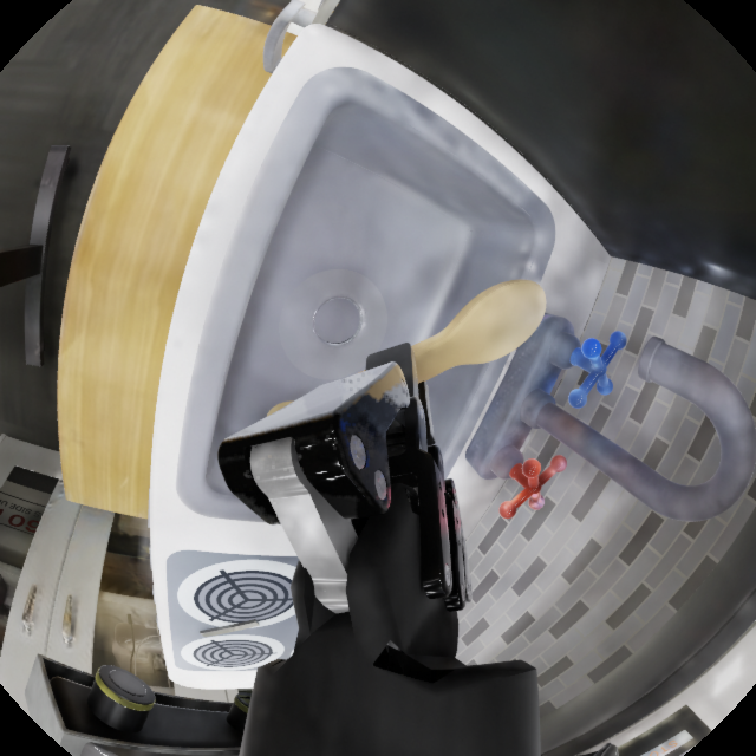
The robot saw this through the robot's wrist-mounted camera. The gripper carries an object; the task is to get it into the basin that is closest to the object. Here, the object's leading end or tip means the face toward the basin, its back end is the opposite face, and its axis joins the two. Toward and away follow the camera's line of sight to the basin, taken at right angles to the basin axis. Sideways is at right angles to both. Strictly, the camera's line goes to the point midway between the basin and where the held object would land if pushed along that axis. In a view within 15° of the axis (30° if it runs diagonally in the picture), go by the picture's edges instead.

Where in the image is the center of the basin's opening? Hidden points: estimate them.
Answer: (387, 350)
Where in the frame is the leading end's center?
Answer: (408, 362)
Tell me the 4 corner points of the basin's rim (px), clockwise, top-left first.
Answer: (338, 84), (547, 229), (414, 511), (199, 499)
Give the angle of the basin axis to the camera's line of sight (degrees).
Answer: 32°
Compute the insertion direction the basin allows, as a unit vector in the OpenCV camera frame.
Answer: [-0.40, -0.39, 0.83]
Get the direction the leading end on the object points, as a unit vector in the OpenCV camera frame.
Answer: [-0.23, -0.57, 0.79]
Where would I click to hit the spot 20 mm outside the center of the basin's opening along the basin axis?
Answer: (405, 363)
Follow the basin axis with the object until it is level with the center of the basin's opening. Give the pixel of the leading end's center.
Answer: (391, 348)
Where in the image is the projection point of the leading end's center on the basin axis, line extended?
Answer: (404, 363)
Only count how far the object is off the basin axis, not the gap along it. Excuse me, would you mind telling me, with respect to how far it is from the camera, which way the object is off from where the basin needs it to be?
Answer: Too far from the camera
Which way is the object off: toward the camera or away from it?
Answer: Away from the camera, 1.5 mm.
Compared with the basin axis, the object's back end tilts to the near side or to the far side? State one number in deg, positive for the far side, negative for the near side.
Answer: -1
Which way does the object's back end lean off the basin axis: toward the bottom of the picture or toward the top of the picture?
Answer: down
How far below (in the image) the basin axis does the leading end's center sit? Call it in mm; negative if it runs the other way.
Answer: -1.9
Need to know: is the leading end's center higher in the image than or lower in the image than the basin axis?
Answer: higher
